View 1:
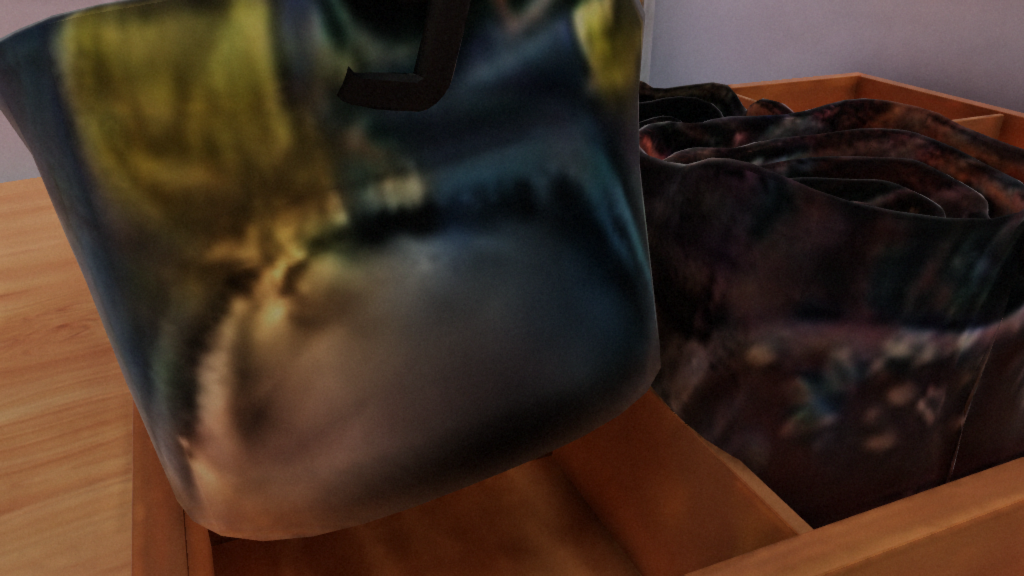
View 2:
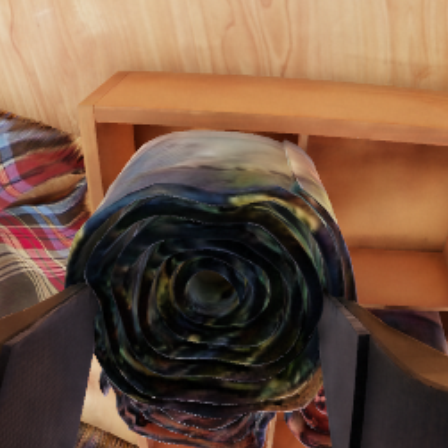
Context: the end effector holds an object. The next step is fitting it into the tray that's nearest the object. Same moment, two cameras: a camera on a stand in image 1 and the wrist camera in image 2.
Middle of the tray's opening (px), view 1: (442,443)
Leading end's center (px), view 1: (403,359)
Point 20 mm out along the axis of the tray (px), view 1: (438,339)
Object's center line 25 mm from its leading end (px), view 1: (368,224)
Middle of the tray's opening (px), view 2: (196,217)
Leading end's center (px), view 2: (221,227)
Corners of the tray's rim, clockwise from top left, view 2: (94,120), (302,133), (286,299), (115,280)
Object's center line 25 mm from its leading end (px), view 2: (217,259)
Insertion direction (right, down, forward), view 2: [0.14, -0.46, 0.88]
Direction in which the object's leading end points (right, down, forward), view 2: [0.04, -0.33, 0.94]
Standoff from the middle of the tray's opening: 1.03 cm
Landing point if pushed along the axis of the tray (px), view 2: (224,213)
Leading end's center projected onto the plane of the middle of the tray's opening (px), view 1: (407,409)
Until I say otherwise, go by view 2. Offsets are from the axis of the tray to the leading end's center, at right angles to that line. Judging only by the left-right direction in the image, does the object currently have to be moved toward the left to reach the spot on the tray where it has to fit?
Yes
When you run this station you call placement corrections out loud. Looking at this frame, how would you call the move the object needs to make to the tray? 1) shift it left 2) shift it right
1
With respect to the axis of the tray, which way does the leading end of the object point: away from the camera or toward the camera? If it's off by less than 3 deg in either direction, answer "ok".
Away
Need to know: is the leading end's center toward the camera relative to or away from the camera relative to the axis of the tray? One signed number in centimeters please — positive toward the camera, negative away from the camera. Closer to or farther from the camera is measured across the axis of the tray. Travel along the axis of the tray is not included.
+0.58
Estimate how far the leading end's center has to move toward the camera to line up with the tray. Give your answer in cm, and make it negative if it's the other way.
-0.58
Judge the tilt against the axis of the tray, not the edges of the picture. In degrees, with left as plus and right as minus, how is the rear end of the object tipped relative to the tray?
-3.3°
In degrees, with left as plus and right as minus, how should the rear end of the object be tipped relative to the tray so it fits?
+3.3°
